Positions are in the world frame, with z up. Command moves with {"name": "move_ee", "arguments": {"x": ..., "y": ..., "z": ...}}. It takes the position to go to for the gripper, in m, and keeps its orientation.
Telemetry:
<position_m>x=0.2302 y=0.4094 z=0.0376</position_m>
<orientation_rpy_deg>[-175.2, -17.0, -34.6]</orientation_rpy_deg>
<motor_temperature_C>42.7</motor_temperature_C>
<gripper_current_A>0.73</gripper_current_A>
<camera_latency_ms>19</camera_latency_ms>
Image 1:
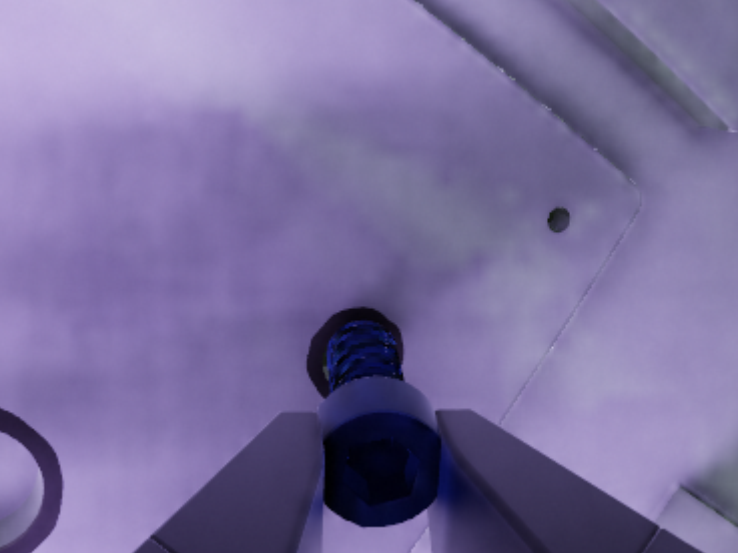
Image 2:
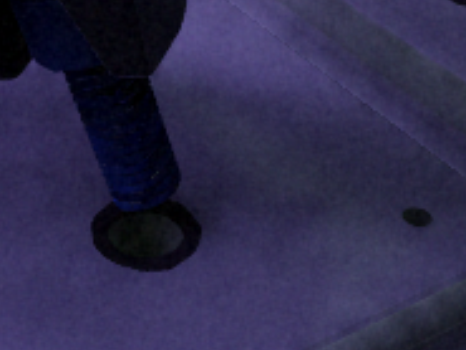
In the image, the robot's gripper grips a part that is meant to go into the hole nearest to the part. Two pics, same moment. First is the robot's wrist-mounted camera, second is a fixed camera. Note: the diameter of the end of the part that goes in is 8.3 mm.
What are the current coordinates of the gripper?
x=0.2302 y=0.4094 z=0.0376
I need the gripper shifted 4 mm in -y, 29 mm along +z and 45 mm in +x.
{"name": "move_ee", "arguments": {"x": 0.2752, "y": 0.4054, "z": 0.0666}}
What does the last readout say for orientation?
[-175.2, -17.0, -34.6]
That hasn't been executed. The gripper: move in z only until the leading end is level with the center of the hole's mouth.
{"name": "move_ee", "arguments": {"x": 0.2302, "y": 0.4094, "z": 0.0333}}
